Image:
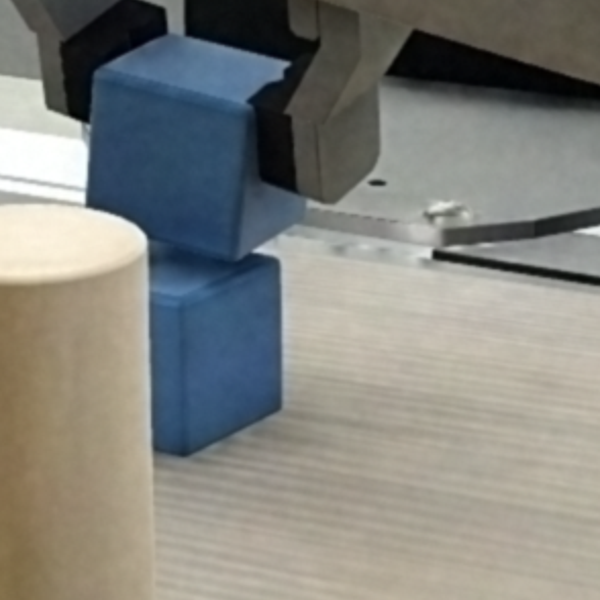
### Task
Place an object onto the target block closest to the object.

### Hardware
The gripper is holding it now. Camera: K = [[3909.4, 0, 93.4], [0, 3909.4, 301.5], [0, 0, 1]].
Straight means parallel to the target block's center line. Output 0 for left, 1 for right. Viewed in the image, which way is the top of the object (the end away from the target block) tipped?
1
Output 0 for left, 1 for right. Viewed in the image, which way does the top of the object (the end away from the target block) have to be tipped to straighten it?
0
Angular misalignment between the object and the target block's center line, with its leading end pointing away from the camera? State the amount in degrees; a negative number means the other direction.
3
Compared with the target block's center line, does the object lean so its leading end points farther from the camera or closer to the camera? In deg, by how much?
3 deg farther
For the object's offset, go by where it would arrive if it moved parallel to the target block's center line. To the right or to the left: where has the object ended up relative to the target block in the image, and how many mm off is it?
To the right, 5 mm
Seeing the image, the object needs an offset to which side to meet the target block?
The left
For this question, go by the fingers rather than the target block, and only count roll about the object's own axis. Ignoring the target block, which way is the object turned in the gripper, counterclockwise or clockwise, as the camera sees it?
It's turned counterclockwise in the gripper.
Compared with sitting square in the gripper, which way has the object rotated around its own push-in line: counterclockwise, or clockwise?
It has rotated counterclockwise, by 9 degrees.
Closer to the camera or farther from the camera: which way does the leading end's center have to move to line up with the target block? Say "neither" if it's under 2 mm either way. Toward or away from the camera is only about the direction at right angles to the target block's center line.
Closer
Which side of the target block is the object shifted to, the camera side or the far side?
The far side, 8 mm.
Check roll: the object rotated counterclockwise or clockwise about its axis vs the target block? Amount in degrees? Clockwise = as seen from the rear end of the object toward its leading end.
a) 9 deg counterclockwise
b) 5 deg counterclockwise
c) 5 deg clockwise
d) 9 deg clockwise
a
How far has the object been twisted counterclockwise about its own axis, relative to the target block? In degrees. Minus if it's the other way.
9
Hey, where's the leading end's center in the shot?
(195, 221)
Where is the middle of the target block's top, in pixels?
(164, 262)
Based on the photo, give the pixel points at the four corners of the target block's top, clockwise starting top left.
(43, 271), (147, 226), (283, 254), (181, 300)
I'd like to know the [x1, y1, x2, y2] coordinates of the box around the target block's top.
[43, 226, 283, 300]
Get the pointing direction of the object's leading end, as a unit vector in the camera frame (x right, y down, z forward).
[-0.09, 0.92, 0.37]
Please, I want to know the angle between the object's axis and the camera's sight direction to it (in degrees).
70
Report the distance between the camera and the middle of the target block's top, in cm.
65.8 cm
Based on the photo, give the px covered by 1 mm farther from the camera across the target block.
1.8
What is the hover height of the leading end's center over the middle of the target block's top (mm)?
5
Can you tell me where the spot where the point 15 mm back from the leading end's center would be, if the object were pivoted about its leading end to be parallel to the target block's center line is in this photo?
(193, 136)
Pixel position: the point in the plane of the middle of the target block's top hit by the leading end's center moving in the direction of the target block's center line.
(195, 248)
